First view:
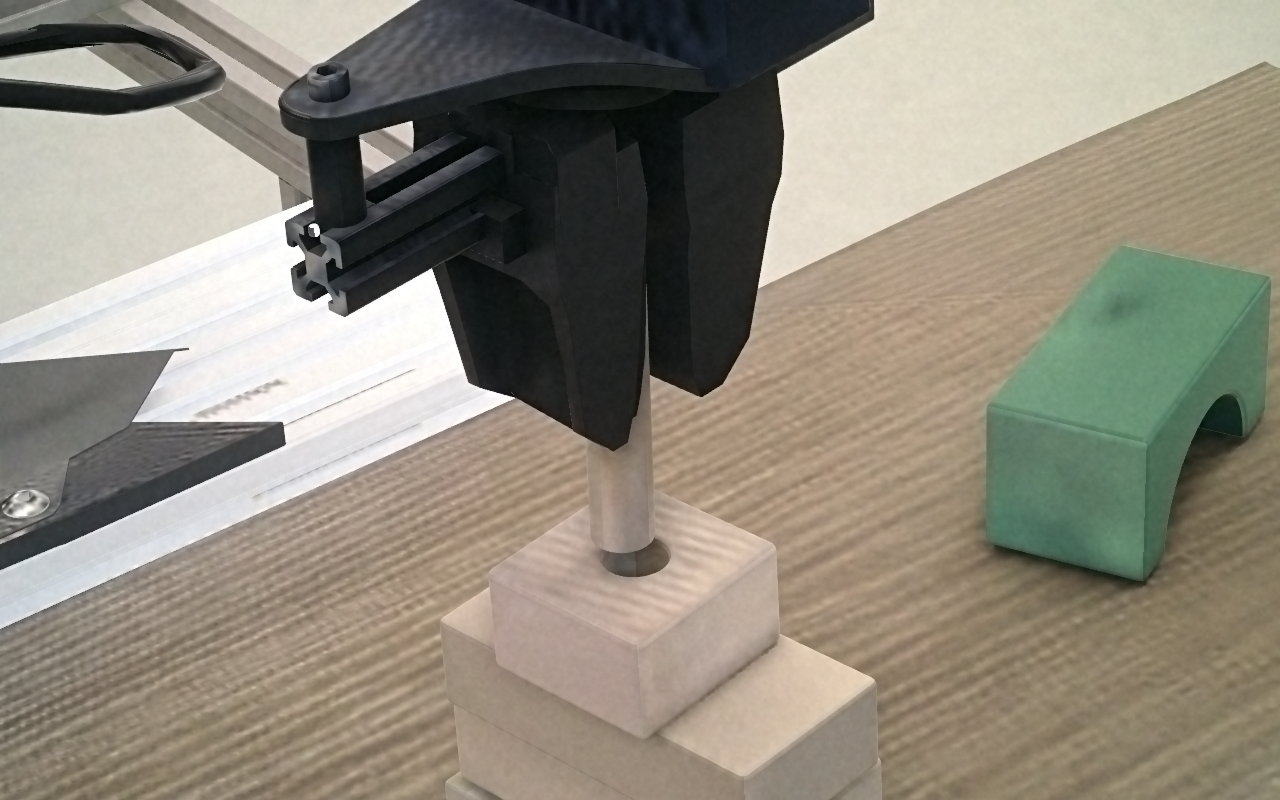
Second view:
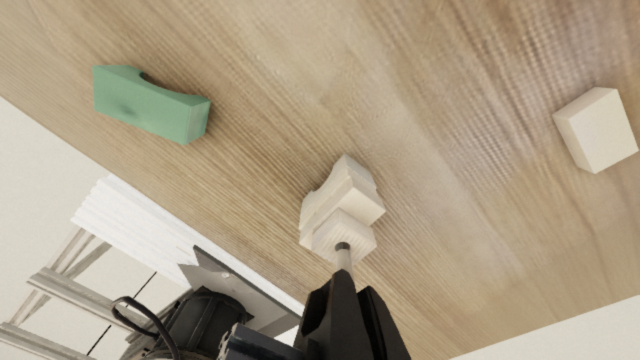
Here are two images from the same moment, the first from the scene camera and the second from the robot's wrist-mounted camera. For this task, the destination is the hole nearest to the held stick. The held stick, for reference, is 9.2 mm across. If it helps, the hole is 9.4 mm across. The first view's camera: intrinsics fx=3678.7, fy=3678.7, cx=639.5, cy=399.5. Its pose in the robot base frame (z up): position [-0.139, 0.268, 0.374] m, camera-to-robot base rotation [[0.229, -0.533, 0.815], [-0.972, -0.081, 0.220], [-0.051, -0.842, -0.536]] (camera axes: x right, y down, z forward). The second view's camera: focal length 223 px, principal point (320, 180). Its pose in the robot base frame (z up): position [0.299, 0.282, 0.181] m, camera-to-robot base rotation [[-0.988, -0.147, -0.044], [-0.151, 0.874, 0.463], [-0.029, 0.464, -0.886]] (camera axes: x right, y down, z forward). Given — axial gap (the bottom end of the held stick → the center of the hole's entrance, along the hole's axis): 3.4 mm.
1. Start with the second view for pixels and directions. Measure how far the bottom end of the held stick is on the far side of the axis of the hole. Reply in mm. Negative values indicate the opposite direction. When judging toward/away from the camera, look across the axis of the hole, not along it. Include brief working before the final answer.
The second view: leading end at (343, 254), hole at (342, 248)
The first view: leading end at (623, 535), hole at (635, 555)
Let g be the gap along the axis, d the offset away from the second view's camera, and s the offset to the right in the second view
s ≈ -0.1 mm
In the second view it looks 3.5 mm out along the axis: 0.7 g + 0.71 d = 3.5
In the first view it looks -1.6 mm across the axis (right is positive): -1.0 d - 0.01 s = -1.6
Solving: g = 3.4 mm, d = 1.6 mm
Final answer: 1.6
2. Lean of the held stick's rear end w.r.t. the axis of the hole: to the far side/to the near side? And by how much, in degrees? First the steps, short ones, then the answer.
Leading end at (343, 254)
10 mm back along its center line: (344, 267)
If it were straight, that would be at (344, 267)
The difference has a component of 0.2 px to the near side
At about 1.24 px/mm, that's 0.2 / 1.24 = 0.2 mm
Its rear end leans asin(0.2 / 10) = 1° that way, so its leading end points to the far side
Final answer: 1° to the near side
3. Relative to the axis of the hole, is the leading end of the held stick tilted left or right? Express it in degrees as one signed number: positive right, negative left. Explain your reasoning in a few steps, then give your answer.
Leading end at (343, 254)
10 mm back along its center line: (344, 267)
If it were straight, that would be at (344, 267)
The difference has a component of 0.3 px right
At about 1.76 px/mm, that's 0.3 / 1.76 = 0.2 mm
Its rear end leans asin(0.2 / 10) = 1° that way, so its leading end points left
Final answer: -1
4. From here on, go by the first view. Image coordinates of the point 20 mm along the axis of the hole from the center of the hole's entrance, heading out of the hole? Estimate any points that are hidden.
(628, 436)
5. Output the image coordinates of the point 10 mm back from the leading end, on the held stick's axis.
(620, 476)
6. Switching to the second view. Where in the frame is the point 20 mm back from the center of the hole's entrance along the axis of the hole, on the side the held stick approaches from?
(345, 275)
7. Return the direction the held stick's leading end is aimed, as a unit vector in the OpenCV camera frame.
[0.02, -0.45, 0.89]
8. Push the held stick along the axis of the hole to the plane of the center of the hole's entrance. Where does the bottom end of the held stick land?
(342, 250)
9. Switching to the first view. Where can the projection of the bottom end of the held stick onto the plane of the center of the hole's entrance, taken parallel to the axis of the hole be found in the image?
(624, 555)
